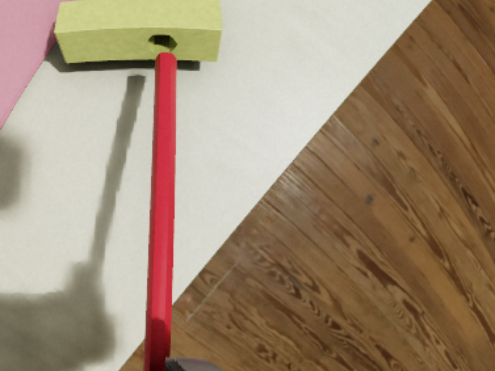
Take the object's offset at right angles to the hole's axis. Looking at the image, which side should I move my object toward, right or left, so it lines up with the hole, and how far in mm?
Left, 2.1 mm
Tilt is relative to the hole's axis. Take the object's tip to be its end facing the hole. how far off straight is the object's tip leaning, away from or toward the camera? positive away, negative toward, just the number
+2°
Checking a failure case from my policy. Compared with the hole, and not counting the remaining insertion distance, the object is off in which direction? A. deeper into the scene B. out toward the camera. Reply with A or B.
B
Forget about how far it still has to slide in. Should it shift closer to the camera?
No
